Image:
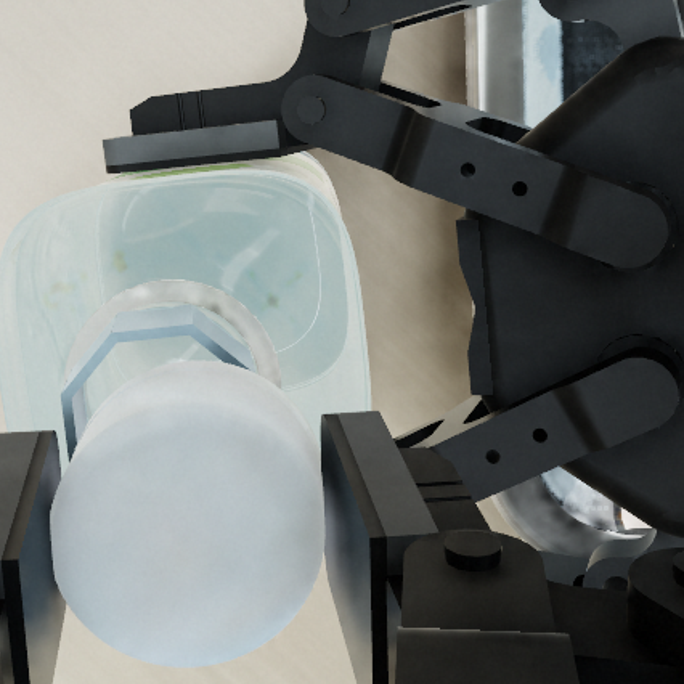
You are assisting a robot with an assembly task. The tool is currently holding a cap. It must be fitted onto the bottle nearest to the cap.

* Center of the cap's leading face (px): [197, 481]
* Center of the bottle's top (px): [163, 424]
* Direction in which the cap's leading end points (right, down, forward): [-0.03, -0.18, 0.98]
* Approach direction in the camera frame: [-0.02, -0.14, 0.99]
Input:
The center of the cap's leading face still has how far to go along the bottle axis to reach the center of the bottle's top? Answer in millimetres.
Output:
Hard to tell from nearly end-on: roughly 0 to 10 mm. A side view would help.
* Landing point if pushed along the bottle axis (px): [197, 469]
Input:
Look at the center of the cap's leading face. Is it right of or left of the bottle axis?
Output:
Right
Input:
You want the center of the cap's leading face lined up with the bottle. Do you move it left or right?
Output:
Left
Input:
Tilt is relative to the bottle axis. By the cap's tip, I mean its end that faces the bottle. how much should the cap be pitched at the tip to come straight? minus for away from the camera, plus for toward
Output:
-2°
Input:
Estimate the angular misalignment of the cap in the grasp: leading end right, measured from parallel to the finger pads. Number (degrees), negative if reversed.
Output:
0
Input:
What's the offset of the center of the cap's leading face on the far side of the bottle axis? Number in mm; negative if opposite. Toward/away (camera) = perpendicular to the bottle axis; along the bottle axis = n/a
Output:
6.1
